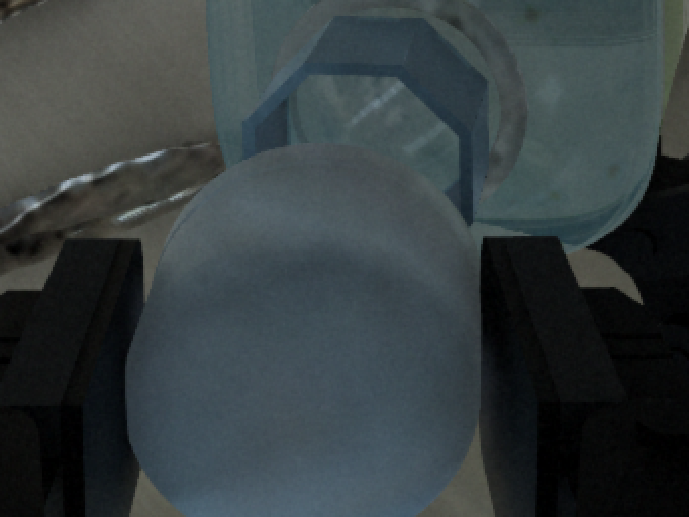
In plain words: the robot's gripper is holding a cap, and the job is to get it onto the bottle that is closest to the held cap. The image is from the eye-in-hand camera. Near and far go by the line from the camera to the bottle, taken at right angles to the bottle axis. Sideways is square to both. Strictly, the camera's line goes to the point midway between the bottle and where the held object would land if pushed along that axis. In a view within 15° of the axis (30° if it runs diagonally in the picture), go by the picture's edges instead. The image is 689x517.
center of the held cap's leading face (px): (319, 290)
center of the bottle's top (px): (357, 173)
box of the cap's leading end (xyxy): [156, 142, 481, 430]
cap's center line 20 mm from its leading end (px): (320, 407)
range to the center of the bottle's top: 18.3 cm
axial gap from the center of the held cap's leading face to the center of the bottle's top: 21.8 mm
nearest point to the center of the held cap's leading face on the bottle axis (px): (318, 259)
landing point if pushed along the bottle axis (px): (358, 200)
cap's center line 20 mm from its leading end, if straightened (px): (273, 396)
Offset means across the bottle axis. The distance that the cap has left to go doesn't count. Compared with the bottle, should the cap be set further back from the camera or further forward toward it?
Further forward
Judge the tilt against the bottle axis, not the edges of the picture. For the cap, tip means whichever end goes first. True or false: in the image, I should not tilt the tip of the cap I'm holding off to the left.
True
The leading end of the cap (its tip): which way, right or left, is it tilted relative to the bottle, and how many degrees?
Left, 12°
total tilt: 12°
